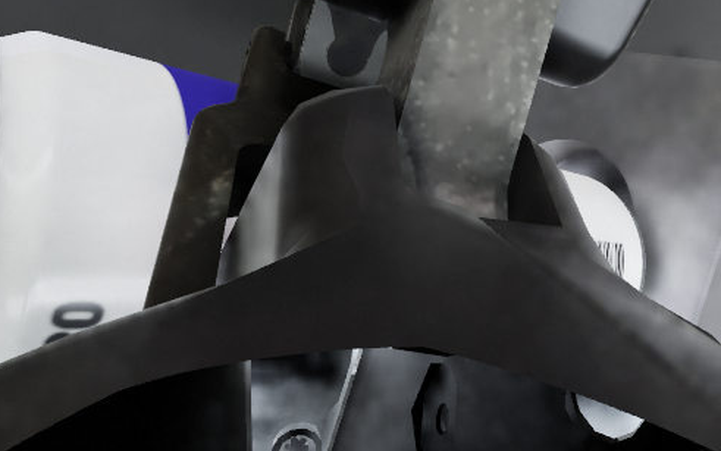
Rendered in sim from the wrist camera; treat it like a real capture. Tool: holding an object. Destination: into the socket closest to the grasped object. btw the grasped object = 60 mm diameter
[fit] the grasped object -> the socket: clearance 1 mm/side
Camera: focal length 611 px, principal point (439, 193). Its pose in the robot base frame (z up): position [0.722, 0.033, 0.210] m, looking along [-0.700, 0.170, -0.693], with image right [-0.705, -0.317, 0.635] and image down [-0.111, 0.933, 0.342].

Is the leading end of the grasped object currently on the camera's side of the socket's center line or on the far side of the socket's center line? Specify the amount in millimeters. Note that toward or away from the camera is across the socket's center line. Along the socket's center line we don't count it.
Camera's side, 8.6 mm

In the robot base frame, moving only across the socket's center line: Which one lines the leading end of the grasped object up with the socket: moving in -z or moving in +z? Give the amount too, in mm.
-z, 12.1 mm

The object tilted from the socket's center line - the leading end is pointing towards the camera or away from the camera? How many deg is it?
Towards, 1°

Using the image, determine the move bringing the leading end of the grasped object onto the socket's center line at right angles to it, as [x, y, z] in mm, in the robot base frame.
[0.0, -8.9, -12.1]

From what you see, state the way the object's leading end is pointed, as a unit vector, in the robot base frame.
[-1.00, 0.01, 0.02]

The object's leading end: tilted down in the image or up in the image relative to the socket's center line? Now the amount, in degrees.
Down, 1°

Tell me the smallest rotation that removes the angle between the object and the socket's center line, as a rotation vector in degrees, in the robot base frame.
[0, -1, 0]

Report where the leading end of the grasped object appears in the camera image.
(567, 262)

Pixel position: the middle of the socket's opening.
(553, 225)

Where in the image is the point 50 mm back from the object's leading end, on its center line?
(466, 253)

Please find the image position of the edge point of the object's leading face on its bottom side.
(559, 348)

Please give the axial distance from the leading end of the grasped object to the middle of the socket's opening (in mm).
2.7 mm

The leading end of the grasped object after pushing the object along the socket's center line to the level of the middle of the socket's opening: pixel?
(571, 262)

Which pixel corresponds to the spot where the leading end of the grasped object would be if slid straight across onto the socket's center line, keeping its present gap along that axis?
(549, 225)
